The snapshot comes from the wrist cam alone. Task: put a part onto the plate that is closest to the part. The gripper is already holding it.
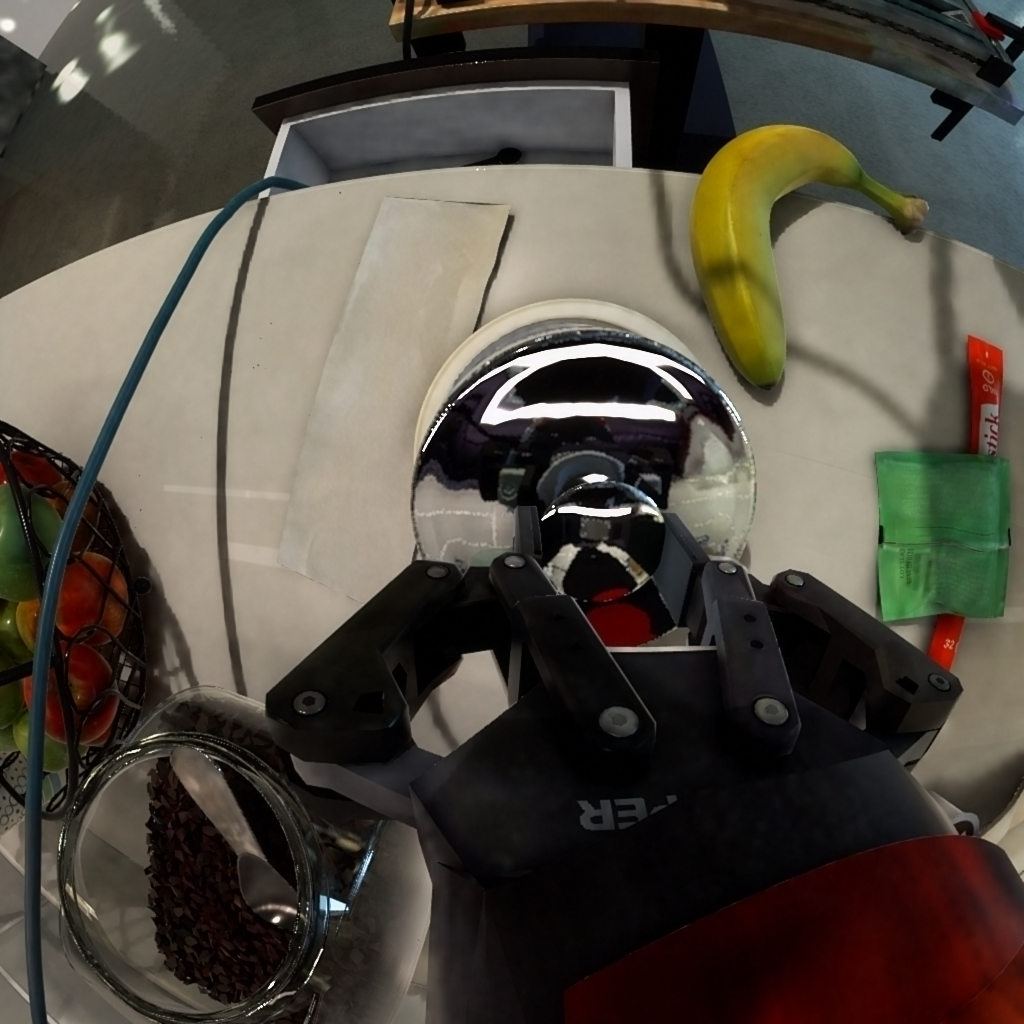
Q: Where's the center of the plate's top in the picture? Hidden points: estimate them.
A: x=571, y=451
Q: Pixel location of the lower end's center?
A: x=584, y=497
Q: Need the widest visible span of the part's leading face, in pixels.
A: 324 px
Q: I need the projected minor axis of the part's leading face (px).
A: 303 px
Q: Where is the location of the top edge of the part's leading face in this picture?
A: x=591, y=326
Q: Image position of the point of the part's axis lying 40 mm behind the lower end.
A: x=600, y=542
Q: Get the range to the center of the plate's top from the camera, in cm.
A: 23.2 cm
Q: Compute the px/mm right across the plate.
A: 2.2
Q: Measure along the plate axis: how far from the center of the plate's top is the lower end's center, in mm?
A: Can't tell exactly from nearly end-on: about 14 to 38 mm. A look from the side would help.
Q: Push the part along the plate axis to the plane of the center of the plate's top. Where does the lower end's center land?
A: x=585, y=497
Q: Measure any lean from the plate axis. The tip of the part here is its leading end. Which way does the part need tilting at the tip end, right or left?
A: Right
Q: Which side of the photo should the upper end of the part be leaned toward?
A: The left.
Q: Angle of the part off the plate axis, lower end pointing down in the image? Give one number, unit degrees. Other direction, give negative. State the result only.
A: -21
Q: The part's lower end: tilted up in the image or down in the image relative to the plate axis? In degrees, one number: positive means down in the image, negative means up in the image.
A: -21
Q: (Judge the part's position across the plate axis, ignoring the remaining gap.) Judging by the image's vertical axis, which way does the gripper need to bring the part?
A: Up
